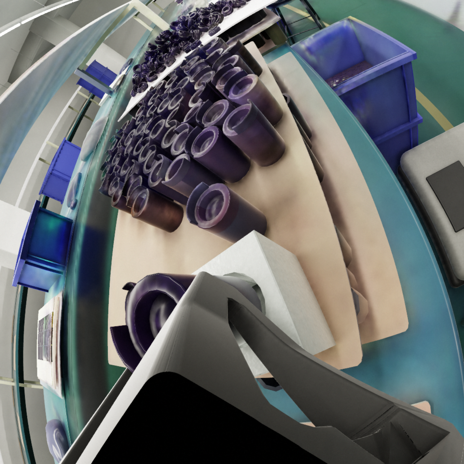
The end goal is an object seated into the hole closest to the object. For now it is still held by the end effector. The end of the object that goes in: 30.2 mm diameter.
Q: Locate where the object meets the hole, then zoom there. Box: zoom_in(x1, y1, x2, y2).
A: zoom_in(80, 200, 300, 420)
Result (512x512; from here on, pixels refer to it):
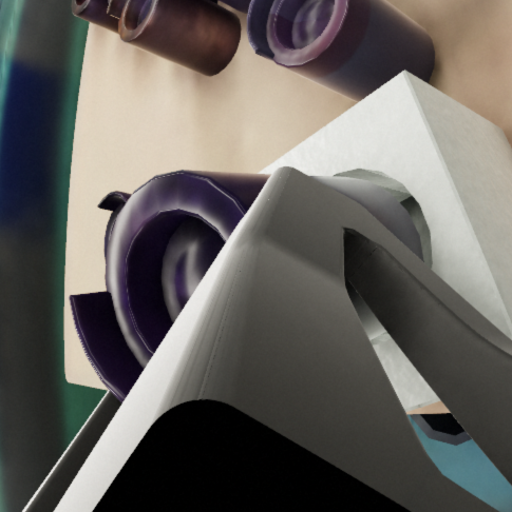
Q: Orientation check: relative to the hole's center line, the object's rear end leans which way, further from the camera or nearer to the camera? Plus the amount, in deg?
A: 10 degrees nearer
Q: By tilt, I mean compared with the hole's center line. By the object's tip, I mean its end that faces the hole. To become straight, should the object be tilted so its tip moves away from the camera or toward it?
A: It should be tilted so its tip moves toward the camera.
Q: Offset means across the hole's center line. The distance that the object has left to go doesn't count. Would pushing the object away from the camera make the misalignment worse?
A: No
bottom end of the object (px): (346, 258)
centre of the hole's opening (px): (351, 258)
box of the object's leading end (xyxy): [278, 177, 424, 337]
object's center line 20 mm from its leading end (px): (285, 273)
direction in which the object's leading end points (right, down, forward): [0.46, 0.17, 0.87]
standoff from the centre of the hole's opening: 3.8 mm
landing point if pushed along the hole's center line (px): (359, 260)
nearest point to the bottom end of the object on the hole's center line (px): (338, 256)
